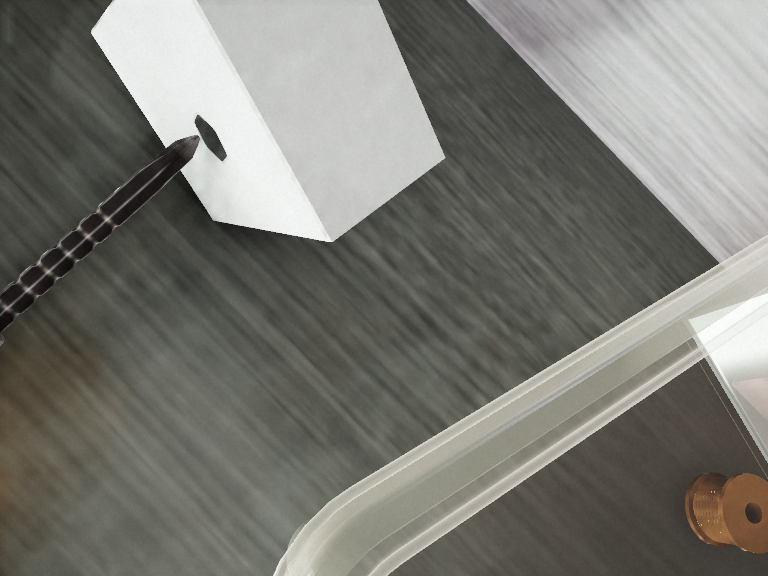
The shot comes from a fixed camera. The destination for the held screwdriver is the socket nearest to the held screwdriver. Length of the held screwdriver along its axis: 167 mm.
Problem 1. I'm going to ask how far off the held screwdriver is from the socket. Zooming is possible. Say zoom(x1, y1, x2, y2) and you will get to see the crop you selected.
zoom(70, 30, 290, 250)
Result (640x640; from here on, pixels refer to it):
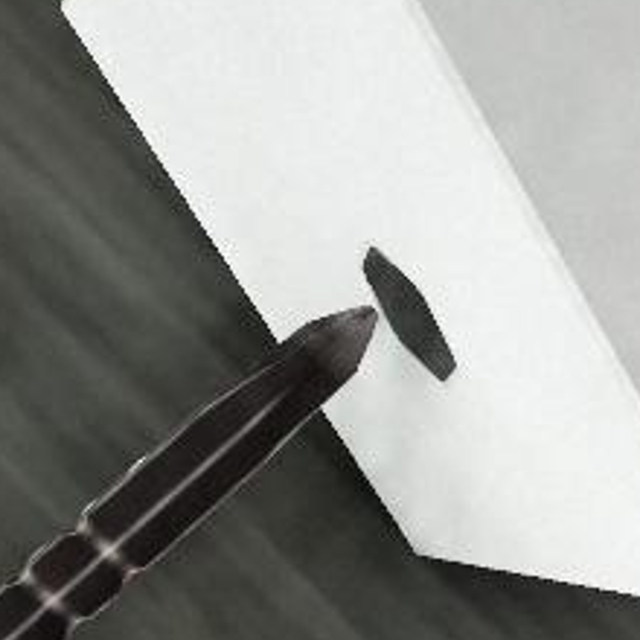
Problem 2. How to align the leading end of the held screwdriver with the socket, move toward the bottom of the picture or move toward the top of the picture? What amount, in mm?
down, 2 mm
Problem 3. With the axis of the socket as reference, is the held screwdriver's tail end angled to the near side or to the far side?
far side
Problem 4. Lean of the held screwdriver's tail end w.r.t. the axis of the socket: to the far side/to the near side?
far side
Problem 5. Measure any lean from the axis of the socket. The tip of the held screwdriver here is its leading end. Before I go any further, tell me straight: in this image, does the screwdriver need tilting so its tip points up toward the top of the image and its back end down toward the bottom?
No
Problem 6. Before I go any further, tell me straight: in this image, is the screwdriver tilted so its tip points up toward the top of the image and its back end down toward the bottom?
Yes
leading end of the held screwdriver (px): (374, 309)
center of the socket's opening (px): (408, 315)
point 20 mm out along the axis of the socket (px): (174, 456)
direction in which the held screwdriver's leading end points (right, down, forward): [0.68, -0.71, 0.19]
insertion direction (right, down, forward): [0.72, -0.59, 0.37]
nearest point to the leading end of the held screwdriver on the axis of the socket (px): (385, 329)
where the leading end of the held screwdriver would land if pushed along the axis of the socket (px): (397, 295)
